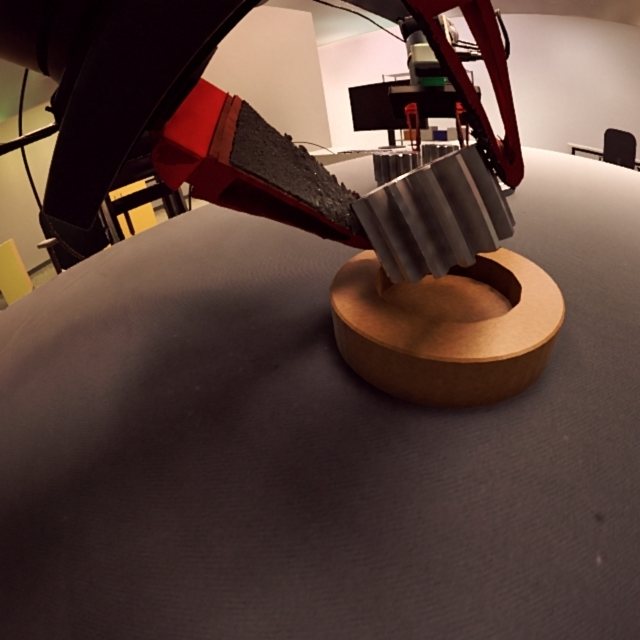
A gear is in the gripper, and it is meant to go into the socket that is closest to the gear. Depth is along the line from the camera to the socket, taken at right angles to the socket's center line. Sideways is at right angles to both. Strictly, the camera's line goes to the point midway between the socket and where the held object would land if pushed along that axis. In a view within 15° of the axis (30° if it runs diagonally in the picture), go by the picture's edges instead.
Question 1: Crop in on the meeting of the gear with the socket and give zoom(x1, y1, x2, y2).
zoom(320, 140, 610, 430)
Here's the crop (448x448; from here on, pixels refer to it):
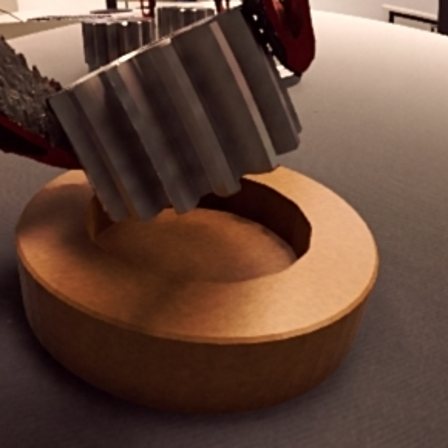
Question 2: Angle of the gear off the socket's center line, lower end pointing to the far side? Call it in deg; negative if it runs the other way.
-5
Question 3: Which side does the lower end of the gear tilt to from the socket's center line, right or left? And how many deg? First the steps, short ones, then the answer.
Lower end at (201, 167)
20 mm back along its center line: (156, 73)
If it were straight, that would be at (203, 65)
The difference has a component of 47.6 px left
At about 5.44 px/mm, that's 47.6 / 5.44 = 8.8 mm
Its top leans asin(8.8 / 20) = 26° that way, so its lower end points right
So: right, 26°
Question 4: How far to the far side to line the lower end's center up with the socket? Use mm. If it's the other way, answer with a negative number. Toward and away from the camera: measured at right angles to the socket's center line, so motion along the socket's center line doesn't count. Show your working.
Lower end at (201, 167), socket at (198, 214)
Gap along the axis ≈ 10.6 mm
Pushed straight in, it lands at (199, 216)
Its miss has a component of 1.8 px to the near side
Scale that way ≈ 2.28 px/mm
Offset = 1.8 / 2.28 = 0.8 mm
So: 0.8
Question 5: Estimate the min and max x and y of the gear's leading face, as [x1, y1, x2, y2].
[106, 122, 302, 224]
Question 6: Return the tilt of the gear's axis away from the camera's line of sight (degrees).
74°
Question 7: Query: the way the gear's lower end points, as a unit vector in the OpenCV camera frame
[0.50, 0.82, 0.28]
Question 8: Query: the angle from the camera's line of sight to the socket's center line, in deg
62°
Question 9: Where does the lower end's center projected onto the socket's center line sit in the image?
(201, 166)
